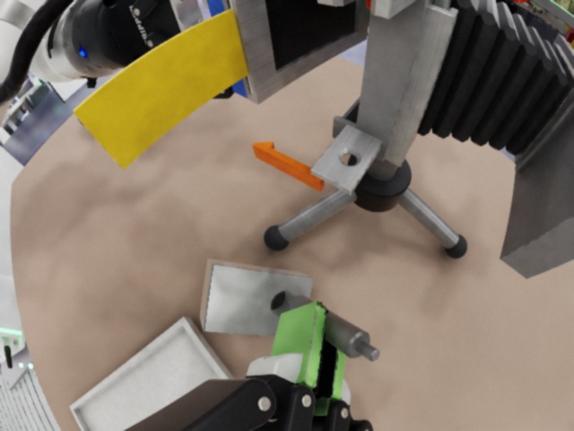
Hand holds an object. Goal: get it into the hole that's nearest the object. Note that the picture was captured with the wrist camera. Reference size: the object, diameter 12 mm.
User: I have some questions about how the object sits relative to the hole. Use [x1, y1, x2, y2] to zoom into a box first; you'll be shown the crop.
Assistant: [260, 260, 360, 360]
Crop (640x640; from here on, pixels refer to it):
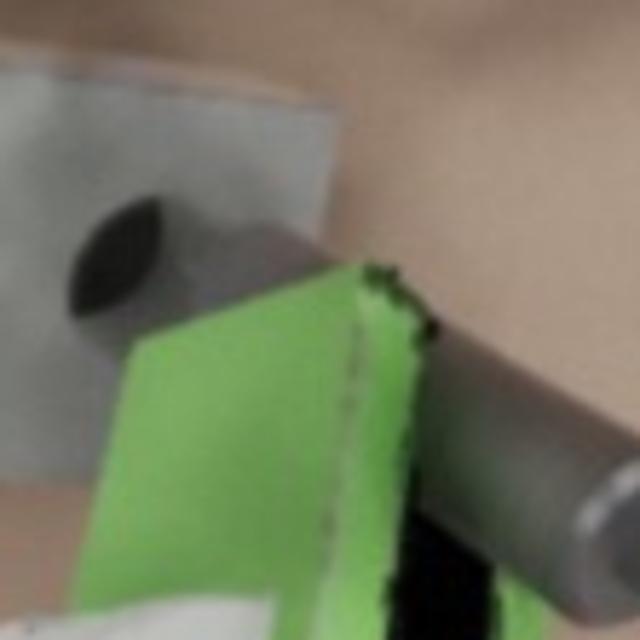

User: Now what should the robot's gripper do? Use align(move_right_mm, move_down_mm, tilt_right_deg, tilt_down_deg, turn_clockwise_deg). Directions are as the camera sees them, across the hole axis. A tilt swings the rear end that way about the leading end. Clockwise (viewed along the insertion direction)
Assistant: align(-2.1, 4.8, -2, -5, 0)
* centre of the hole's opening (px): (161, 288)
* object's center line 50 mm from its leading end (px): (545, 486)
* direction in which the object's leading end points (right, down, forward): [-0.42, -0.04, 0.91]
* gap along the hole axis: 4.9 mm
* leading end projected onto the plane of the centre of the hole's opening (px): (182, 236)
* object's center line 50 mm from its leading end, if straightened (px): (530, 433)
